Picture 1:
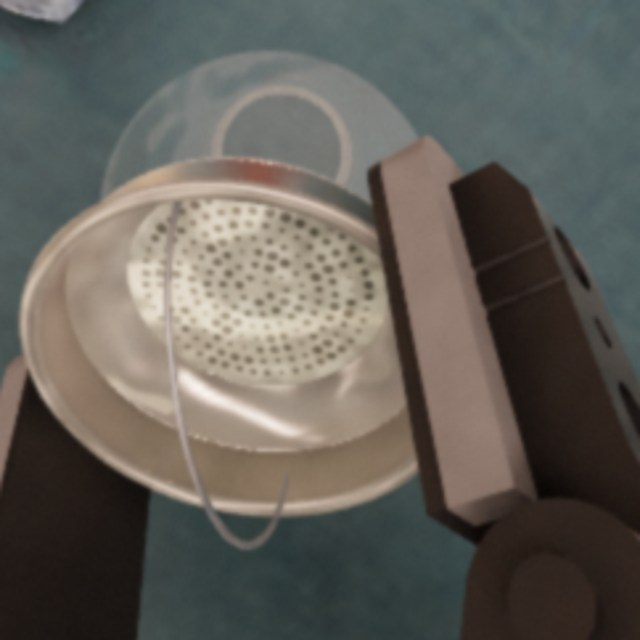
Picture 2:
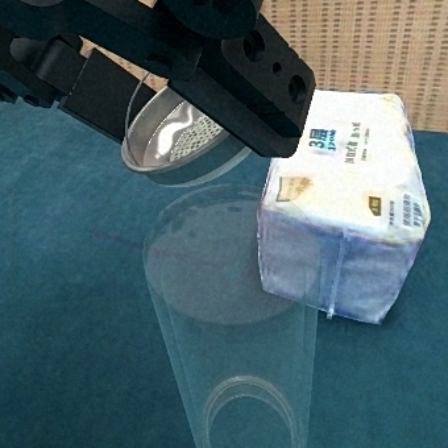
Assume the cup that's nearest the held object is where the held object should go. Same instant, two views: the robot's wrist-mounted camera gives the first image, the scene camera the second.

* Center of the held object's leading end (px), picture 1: (254, 288)
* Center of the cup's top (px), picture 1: (268, 224)
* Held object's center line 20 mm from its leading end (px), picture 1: (226, 409)
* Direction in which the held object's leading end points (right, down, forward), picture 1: [0.14, -0.51, 0.85]
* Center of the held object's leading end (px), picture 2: (214, 139)
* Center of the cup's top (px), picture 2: (227, 240)
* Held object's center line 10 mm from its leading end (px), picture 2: (197, 117)
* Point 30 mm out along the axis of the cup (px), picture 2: (221, 179)
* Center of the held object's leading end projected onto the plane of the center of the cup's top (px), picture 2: (226, 240)
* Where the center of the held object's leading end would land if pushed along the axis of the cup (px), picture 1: (266, 226)

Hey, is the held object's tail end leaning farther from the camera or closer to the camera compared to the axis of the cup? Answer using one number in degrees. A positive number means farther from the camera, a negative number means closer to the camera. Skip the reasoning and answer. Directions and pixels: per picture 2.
-1

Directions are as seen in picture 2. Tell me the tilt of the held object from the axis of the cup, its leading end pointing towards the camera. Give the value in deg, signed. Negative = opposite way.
-1

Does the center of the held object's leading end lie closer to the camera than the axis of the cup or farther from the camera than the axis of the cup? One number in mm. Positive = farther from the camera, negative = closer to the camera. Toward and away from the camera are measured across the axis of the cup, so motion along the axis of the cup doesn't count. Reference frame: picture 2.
0

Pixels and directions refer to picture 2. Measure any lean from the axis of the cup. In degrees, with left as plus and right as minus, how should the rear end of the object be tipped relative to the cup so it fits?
-27°

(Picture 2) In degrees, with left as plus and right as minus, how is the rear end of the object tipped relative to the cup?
+27°

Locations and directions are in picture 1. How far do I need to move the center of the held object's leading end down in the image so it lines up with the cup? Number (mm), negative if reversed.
0
